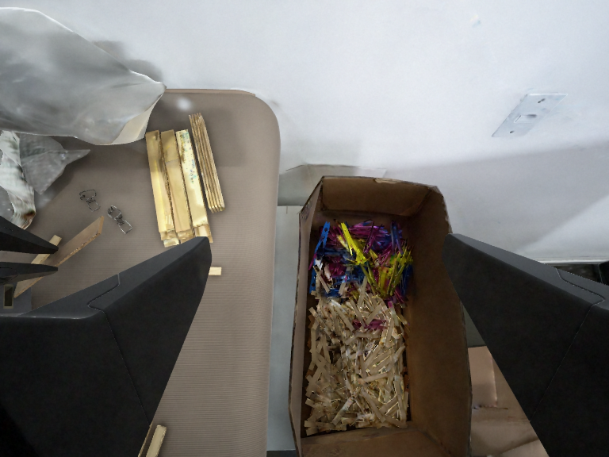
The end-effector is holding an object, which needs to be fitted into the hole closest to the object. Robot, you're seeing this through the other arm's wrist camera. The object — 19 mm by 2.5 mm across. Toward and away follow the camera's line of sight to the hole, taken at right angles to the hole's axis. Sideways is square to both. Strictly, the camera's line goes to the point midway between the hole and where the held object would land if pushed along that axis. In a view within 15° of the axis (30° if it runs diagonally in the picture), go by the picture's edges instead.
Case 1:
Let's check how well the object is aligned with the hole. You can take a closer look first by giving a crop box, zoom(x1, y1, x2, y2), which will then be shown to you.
zoom(0, 260, 100, 360)
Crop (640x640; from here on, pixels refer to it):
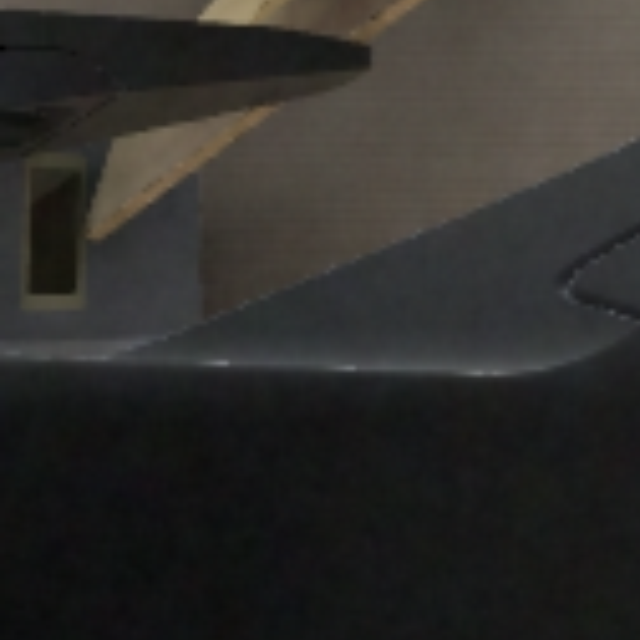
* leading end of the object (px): (107, 187)
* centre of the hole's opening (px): (54, 230)
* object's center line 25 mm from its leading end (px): (173, 137)
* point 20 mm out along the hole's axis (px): (120, 183)
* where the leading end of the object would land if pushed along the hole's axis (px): (76, 209)

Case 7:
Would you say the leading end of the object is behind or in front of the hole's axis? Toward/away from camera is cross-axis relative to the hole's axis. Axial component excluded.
behind

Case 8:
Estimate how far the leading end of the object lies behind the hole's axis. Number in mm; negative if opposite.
5

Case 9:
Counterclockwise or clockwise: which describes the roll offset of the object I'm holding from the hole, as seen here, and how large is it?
Clockwise, 12°.

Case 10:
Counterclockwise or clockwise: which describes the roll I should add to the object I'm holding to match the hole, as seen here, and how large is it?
Counterclockwise, 12°.

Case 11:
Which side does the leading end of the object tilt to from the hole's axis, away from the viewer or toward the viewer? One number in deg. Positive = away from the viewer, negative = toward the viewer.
7
